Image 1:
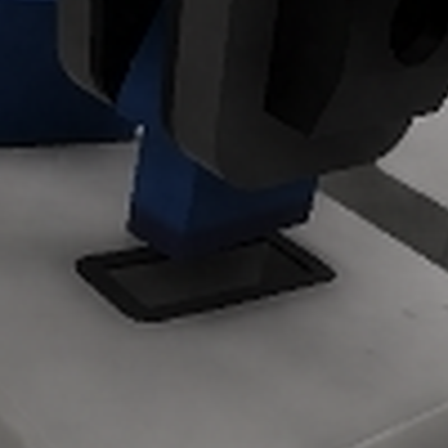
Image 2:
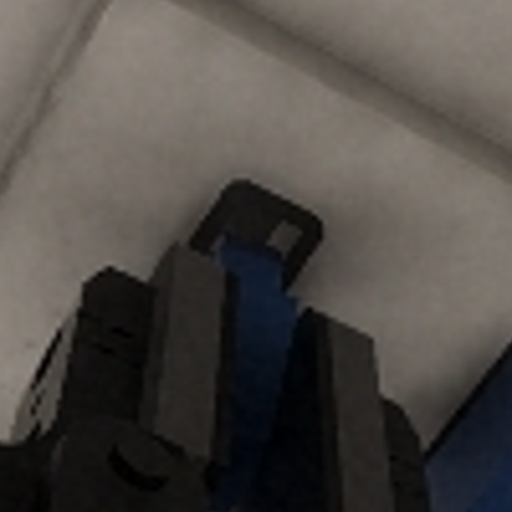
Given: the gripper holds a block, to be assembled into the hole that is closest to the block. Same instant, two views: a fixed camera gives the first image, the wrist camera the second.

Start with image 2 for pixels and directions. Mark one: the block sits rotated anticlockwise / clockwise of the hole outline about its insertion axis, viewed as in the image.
anticlockwise
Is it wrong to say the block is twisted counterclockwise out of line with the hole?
No
